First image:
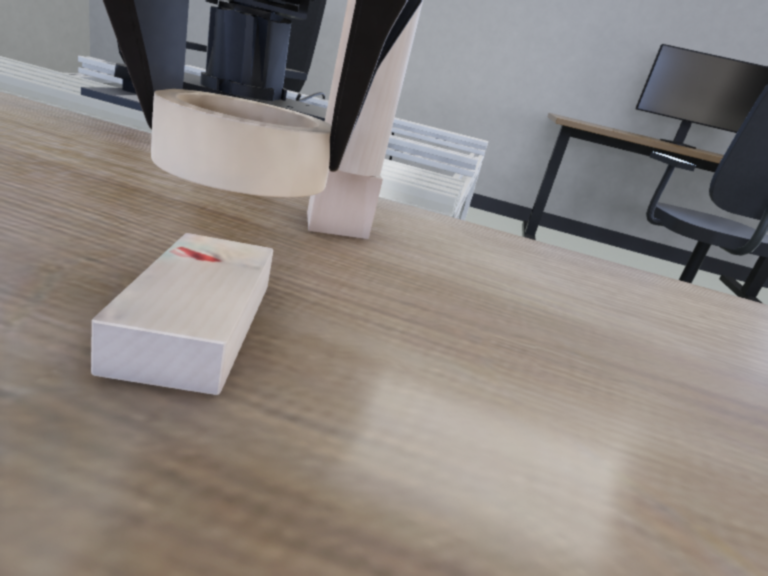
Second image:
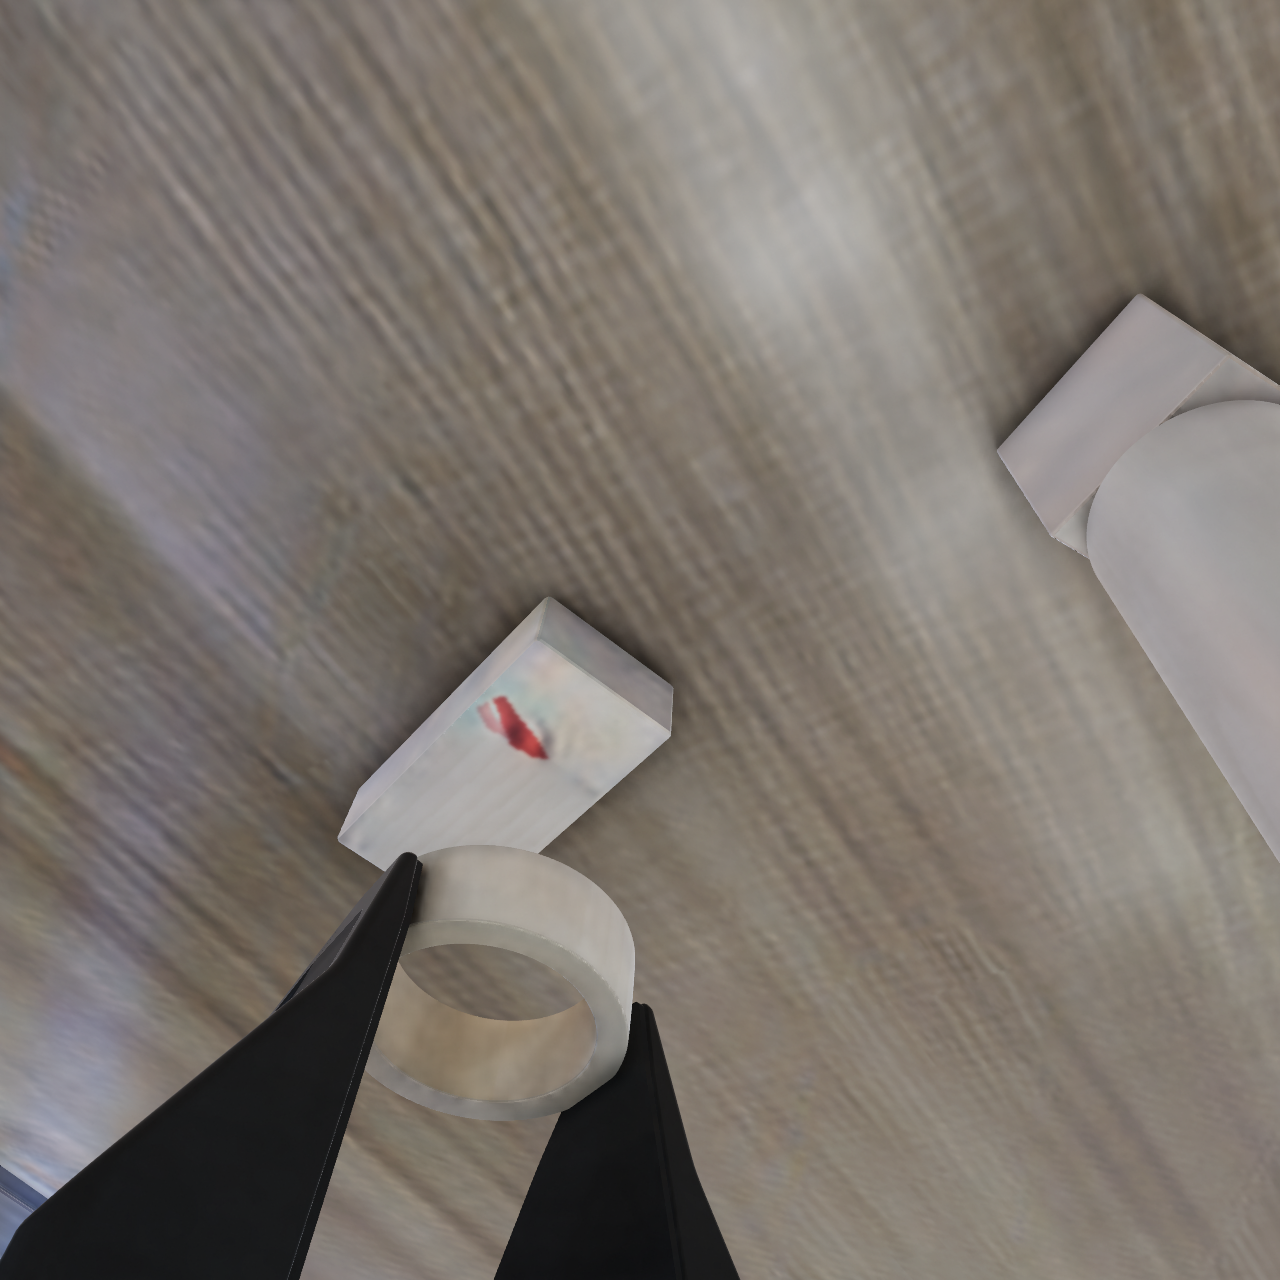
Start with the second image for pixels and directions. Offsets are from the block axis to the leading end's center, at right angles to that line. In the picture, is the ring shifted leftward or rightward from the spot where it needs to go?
It's shifted rightward.
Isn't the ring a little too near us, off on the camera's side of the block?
No
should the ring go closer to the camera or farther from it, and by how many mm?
closer to the camera, 3 mm
